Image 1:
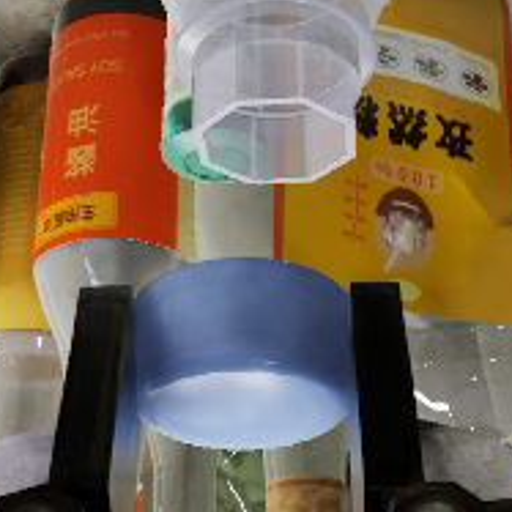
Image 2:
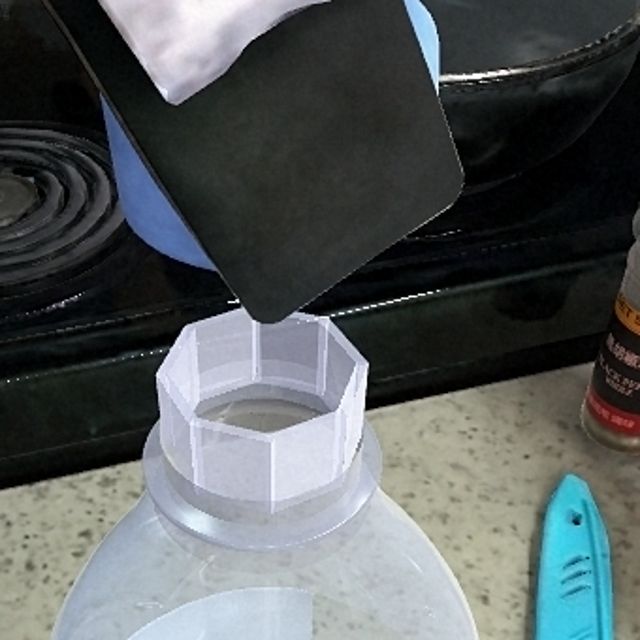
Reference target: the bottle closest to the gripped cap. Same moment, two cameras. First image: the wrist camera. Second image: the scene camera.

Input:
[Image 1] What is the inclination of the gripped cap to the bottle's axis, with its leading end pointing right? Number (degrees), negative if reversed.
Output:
0

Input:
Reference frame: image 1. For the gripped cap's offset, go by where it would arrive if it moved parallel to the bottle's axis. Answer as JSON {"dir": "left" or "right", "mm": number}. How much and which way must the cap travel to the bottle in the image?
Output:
{"dir": "right", "mm": 5}

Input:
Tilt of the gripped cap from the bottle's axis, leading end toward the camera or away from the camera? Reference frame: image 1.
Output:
away

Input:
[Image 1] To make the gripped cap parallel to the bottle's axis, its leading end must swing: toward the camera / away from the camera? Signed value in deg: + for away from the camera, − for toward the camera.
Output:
-5

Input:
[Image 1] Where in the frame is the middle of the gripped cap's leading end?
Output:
(242, 313)

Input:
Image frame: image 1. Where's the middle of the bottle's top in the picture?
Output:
(275, 143)

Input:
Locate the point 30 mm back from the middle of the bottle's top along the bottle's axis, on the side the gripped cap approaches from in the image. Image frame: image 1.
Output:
(278, 319)

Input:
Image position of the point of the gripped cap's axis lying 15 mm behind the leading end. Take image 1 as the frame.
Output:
(243, 409)

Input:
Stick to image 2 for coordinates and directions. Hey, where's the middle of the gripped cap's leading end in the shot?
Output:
(277, 178)

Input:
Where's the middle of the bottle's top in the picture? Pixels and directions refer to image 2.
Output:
(262, 368)

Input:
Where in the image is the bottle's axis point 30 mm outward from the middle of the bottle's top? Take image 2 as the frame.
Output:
(260, 145)

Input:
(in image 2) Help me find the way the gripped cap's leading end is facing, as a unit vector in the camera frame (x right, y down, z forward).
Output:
[0.08, 0.63, 0.77]

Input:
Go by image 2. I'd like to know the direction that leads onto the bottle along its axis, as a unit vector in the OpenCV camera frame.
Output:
[0.00, 0.66, 0.75]

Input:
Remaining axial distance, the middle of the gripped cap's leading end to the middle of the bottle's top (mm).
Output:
29 mm

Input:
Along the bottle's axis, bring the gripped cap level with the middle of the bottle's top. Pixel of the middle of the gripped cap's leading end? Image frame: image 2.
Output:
(276, 394)

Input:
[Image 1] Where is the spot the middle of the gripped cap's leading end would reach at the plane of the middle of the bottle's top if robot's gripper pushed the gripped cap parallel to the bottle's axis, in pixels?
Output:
(243, 143)
